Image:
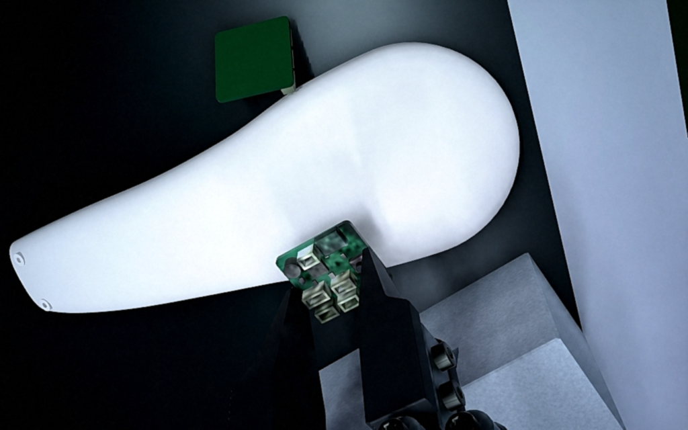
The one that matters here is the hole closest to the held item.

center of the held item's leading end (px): [357, 303]
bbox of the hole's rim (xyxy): [376, 348, 458, 408]
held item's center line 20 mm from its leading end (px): [316, 252]
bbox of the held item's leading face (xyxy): [321, 279, 394, 326]
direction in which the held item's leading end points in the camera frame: [0.55, 0.72, 0.42]
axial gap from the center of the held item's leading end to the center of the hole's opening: 28.9 mm
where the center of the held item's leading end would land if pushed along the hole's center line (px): [415, 379]
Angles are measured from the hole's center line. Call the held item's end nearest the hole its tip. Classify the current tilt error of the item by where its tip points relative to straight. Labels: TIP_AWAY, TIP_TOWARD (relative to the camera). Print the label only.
TIP_AWAY
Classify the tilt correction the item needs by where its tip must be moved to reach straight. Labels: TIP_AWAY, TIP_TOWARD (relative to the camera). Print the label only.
TIP_TOWARD
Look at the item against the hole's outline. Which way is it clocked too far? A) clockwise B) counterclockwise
A
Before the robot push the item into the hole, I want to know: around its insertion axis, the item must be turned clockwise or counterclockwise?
Counterclockwise
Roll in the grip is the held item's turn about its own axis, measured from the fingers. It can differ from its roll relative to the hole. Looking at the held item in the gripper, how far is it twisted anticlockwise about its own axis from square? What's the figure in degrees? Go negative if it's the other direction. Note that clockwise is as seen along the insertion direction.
-2
